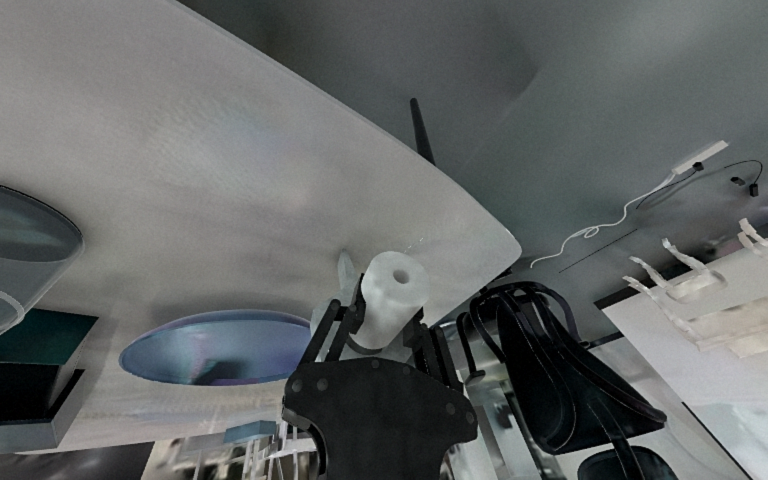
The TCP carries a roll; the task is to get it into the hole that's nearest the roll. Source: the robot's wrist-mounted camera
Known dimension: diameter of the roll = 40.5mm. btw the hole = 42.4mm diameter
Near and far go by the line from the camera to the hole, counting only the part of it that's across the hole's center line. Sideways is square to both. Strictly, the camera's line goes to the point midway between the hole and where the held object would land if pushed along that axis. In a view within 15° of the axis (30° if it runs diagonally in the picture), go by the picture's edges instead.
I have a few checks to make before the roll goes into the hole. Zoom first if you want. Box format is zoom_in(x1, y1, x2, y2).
zoom_in(300, 220, 450, 370)
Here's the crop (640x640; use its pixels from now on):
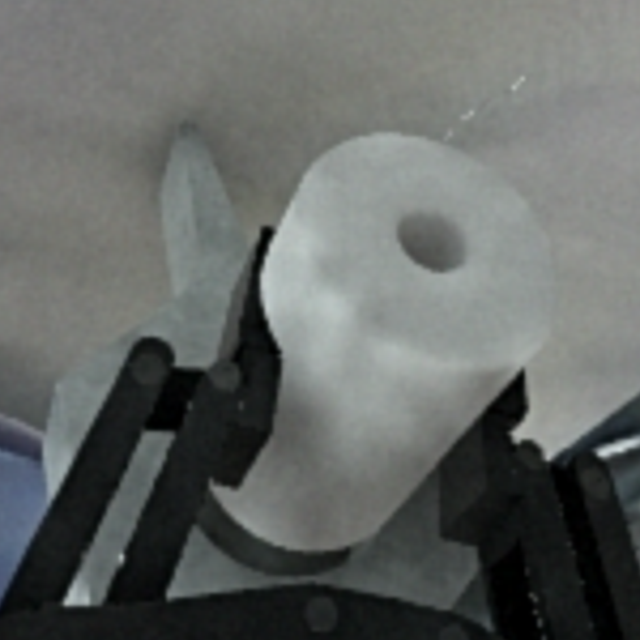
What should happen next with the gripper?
It's lined up and straight, so slide it straight in.
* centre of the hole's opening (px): (287, 456)
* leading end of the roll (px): (302, 438)
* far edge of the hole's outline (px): (338, 373)
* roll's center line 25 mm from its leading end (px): (348, 368)
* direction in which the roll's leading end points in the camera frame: [-0.34, 0.69, 0.64]
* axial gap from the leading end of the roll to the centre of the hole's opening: 8.9 mm
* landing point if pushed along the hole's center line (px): (289, 459)
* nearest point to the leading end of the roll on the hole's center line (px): (300, 435)
